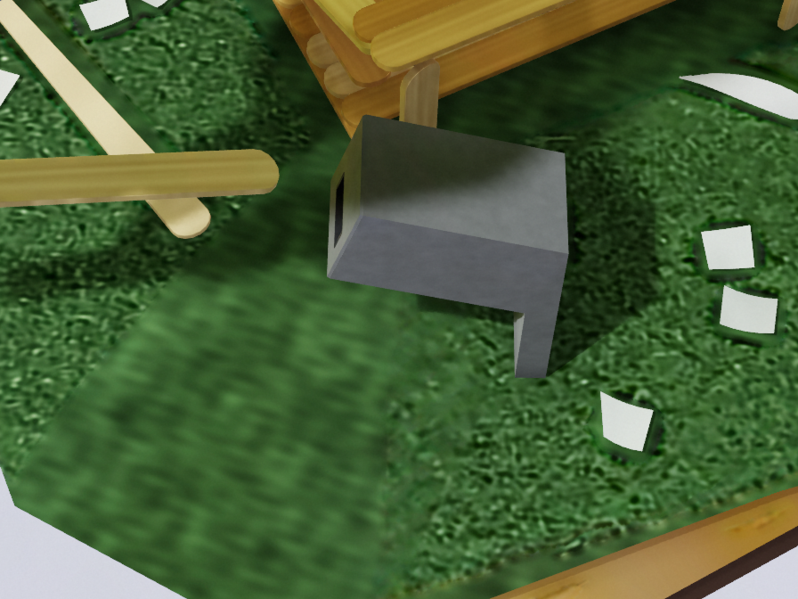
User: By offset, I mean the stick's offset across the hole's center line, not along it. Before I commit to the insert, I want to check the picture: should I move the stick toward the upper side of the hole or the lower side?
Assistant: Move it toward the lower side in the picture.

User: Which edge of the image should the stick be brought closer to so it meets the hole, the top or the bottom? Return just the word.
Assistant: bottom

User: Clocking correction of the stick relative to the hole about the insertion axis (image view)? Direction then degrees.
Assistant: CW 4 deg

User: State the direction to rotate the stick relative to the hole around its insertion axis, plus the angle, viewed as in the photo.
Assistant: clockwise, 4°

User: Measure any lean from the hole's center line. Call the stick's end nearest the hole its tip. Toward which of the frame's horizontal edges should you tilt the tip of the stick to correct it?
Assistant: Toward the bottom edge

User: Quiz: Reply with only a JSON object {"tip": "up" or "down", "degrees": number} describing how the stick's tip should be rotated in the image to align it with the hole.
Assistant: {"tip": "down", "degrees": 12}

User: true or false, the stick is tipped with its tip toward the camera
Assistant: false

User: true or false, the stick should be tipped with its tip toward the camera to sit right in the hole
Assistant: true

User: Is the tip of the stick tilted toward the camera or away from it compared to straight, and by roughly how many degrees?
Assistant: Away from the camera, 12°
